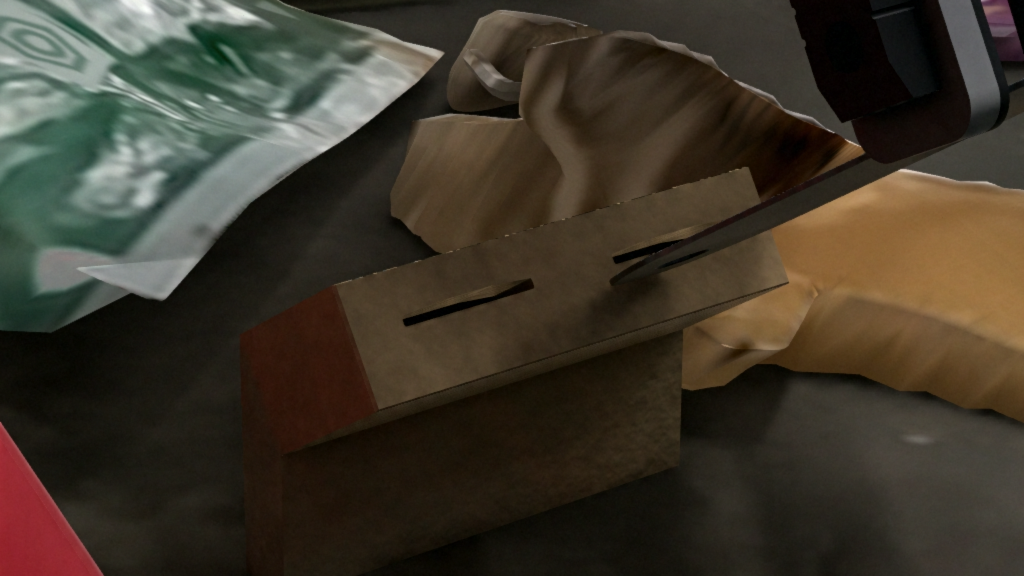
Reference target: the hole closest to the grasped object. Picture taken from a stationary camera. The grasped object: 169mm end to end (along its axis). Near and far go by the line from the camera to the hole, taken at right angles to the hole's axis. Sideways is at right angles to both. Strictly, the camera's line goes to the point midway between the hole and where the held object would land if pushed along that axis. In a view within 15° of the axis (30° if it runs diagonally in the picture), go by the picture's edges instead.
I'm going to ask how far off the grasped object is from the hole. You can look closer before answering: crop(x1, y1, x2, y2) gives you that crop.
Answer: crop(340, 6, 910, 576)
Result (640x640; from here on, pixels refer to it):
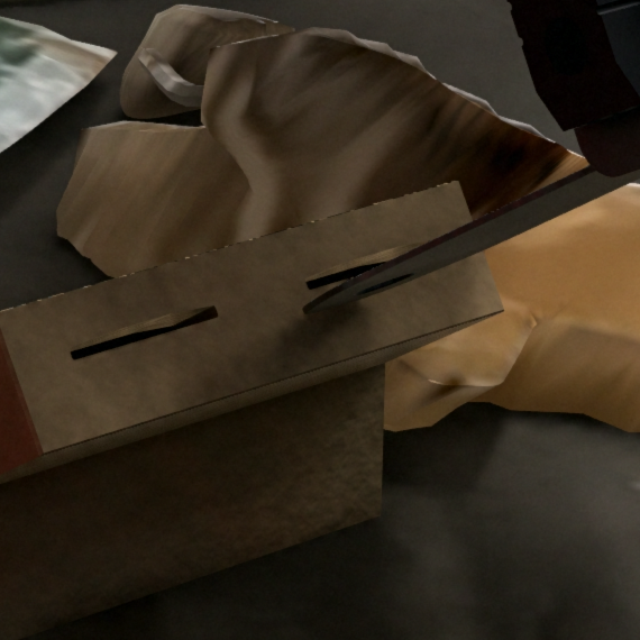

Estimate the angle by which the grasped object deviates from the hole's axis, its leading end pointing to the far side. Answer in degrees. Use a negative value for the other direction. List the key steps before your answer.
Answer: If it were straight, the grasped object would be seen about 35° from end-on
It's seen about 38° from end-on
Its rear end leans 38 - 35 = 3° to the far side, so its leading end points to the near side
So: -3

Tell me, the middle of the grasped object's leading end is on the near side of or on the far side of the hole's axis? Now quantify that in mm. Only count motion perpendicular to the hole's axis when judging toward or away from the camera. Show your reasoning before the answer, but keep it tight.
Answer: Leading end at (335, 303), hole at (374, 262)
Gap along the axis ≈ 0.8 mm
Pushed straight in, it lands at (332, 305)
Its miss has a component of 56.1 px to the near side
Scale that way ≈ 6.25 px/mm
Offset = 56.1 / 6.25 = 9.0 mm
So: Near side, 9.0 mm

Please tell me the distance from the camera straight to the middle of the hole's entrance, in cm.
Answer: 52.1 cm

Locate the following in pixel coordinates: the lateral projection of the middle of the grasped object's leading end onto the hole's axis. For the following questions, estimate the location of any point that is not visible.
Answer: (377, 260)

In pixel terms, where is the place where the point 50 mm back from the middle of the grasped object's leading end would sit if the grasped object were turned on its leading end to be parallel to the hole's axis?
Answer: (553, 202)

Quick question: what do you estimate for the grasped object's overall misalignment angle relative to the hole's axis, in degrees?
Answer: 3 deg
